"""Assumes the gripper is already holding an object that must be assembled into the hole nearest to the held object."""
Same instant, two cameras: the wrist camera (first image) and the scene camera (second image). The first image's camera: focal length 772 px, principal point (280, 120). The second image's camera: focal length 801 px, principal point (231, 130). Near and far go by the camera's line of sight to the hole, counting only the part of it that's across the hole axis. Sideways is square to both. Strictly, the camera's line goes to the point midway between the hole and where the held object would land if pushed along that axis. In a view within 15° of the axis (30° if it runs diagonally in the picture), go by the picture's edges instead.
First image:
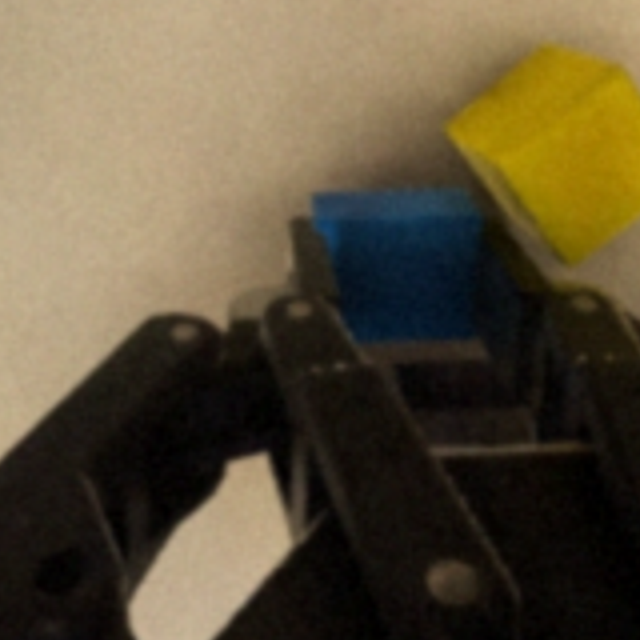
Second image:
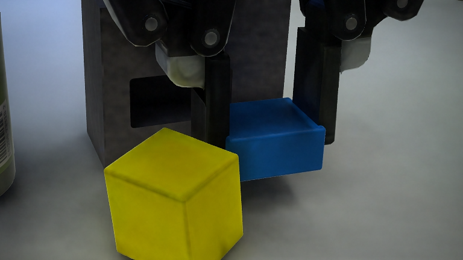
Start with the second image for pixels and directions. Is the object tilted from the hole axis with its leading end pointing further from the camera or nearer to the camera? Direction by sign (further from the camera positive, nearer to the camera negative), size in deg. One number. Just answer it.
3

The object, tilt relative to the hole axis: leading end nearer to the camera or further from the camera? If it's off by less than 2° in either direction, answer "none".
Further

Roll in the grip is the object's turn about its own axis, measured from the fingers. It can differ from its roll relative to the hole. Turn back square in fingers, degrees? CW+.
-2°

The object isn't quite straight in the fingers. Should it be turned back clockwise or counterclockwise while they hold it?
It should be turned back counterclockwise, 2 degrees.

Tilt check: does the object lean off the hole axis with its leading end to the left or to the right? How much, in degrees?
Left, 2°

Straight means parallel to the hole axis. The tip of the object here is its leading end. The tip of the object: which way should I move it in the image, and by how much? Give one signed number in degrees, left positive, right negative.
-2°

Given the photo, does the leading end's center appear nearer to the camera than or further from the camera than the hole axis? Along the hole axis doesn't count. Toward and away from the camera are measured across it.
Further

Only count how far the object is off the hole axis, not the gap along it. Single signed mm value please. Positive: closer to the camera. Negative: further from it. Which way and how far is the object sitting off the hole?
-16.9

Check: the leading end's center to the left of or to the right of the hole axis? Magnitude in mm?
Right, 12.5 mm

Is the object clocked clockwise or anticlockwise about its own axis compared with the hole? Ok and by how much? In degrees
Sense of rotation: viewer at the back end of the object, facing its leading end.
Clockwise, 1°
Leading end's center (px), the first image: (391, 324)
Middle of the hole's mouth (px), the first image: (486, 382)
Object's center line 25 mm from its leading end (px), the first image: (392, 222)
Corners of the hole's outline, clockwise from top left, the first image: (391, 363), (555, 356), (590, 404), (408, 412)
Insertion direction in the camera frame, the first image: [0.03, 0.98, 0.22]
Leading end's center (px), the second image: (244, 121)
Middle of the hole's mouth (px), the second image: (182, 97)
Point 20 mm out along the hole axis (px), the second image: (200, 122)
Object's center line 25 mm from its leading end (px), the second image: (272, 150)
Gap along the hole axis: 11.5 mm
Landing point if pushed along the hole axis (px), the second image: (232, 107)
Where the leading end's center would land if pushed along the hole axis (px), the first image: (390, 370)

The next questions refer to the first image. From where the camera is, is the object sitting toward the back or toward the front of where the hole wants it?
back

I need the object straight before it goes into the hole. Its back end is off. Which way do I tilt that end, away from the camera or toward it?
Away from the camera.
